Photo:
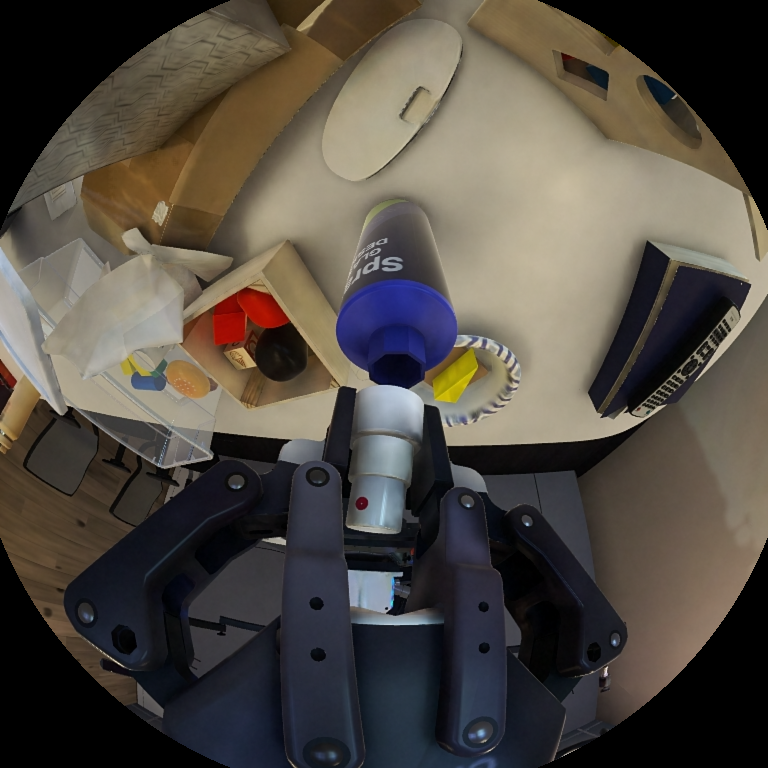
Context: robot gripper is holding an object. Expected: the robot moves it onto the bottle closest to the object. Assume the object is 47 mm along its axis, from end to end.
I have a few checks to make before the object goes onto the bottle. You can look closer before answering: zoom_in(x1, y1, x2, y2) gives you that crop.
zoom_in(250, 230, 560, 540)
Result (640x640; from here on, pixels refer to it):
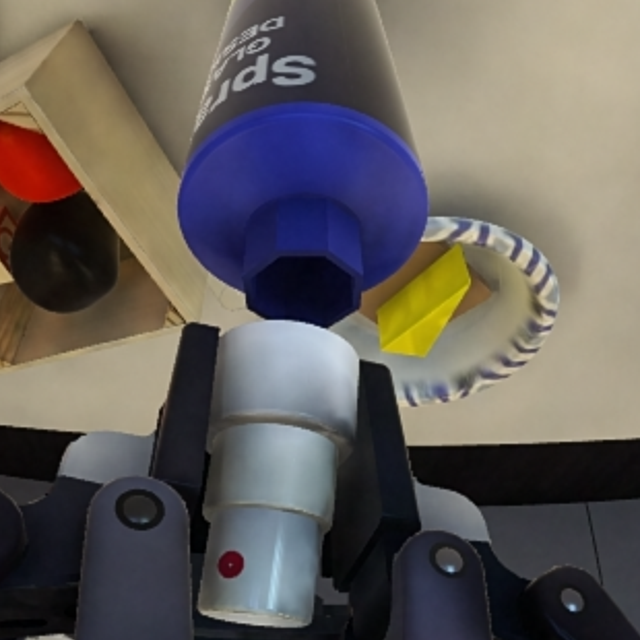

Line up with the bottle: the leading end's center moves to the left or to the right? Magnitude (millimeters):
3.0 mm right

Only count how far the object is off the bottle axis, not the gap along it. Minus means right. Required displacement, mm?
-3.0 mm

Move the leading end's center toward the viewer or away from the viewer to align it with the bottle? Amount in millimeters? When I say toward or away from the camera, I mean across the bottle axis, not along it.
11.4 mm toward

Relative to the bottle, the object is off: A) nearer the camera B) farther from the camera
B

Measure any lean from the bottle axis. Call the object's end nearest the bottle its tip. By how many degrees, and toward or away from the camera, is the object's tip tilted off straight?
5 degrees, toward the camera.

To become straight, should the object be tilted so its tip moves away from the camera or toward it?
It should be tilted so its tip moves away from the camera.

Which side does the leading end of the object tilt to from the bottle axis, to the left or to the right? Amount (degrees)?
4° right

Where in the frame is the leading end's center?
(285, 361)

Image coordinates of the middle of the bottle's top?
(303, 293)

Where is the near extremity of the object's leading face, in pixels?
(285, 318)

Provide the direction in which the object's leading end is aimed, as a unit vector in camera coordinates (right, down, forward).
[0.10, -0.81, 0.58]

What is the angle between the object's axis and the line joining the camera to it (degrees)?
59

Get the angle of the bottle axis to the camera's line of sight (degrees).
47

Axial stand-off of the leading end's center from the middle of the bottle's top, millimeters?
6.7 mm

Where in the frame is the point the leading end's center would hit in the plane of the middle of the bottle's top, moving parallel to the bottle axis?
(286, 333)
